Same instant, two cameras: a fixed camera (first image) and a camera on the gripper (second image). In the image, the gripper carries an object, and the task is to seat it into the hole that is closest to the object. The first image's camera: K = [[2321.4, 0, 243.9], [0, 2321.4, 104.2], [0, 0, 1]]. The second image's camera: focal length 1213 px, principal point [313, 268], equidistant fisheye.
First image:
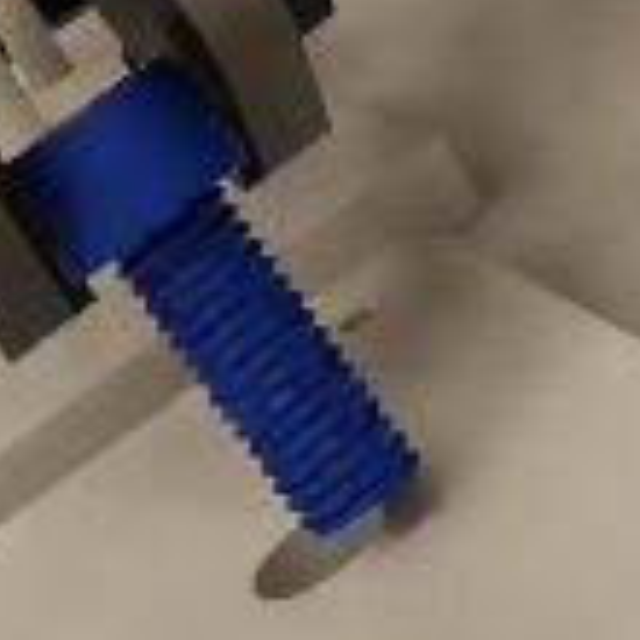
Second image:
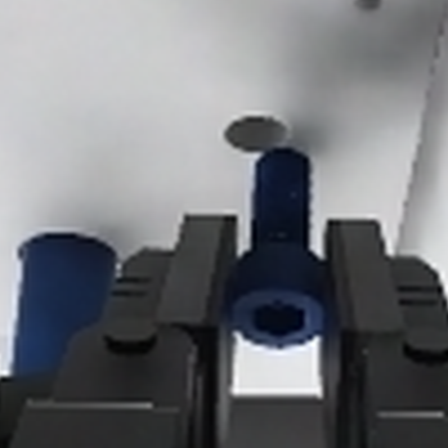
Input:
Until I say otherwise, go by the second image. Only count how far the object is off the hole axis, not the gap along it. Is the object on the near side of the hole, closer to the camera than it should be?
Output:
No
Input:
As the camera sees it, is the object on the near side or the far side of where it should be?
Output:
the far side
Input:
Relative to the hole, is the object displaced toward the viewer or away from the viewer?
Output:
Away from the viewer
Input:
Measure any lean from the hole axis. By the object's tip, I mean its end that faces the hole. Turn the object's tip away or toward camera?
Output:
toward
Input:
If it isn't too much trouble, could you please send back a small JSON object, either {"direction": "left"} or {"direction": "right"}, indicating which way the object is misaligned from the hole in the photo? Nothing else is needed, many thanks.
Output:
{"direction": "right"}
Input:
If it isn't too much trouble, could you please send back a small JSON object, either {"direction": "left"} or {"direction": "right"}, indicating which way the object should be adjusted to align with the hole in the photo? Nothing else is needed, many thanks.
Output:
{"direction": "left"}
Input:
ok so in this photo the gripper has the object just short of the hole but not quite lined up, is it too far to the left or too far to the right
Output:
too far to the right
